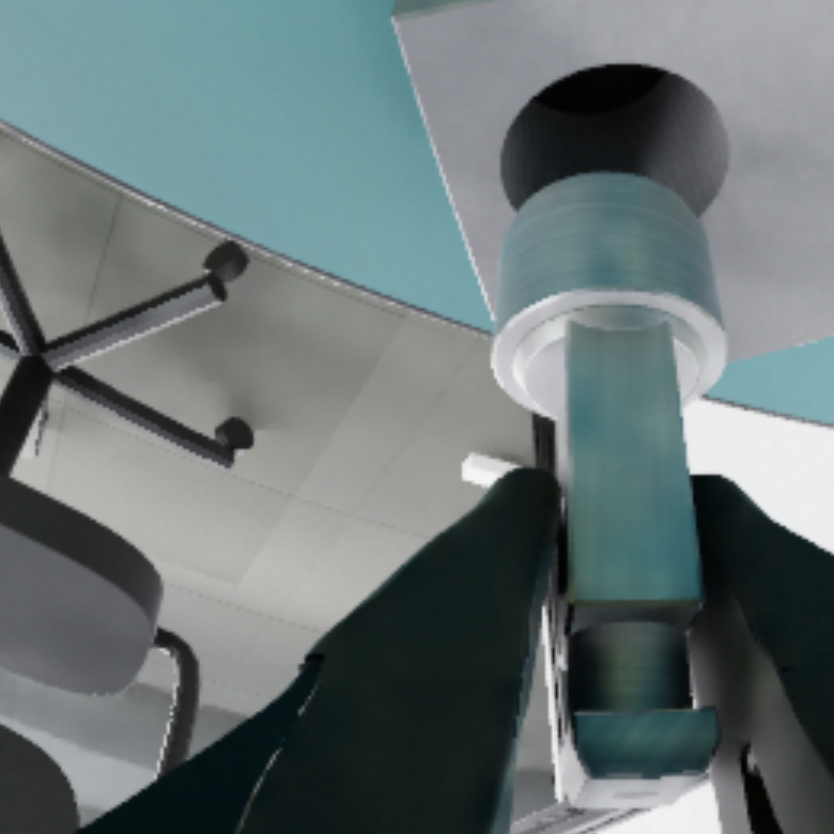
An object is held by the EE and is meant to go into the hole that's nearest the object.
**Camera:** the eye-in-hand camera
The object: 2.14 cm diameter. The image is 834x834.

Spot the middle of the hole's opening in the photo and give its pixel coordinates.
(616, 165)
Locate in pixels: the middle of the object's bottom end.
(603, 240)
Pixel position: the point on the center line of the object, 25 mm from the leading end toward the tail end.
(614, 440)
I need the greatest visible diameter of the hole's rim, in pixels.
231
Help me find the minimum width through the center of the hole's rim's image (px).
187
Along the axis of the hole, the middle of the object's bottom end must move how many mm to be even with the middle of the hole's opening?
13.0 mm
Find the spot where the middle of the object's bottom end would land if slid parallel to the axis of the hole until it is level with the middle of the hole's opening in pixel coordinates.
(591, 170)
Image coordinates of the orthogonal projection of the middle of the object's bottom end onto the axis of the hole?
(631, 234)
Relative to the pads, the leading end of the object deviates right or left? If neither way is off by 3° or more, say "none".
none
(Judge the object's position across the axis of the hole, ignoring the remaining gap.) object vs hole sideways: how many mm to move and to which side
2.9 mm, right
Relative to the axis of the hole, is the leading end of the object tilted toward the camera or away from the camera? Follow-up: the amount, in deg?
4° toward
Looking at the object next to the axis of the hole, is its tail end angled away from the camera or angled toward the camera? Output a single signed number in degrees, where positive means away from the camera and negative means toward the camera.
+4
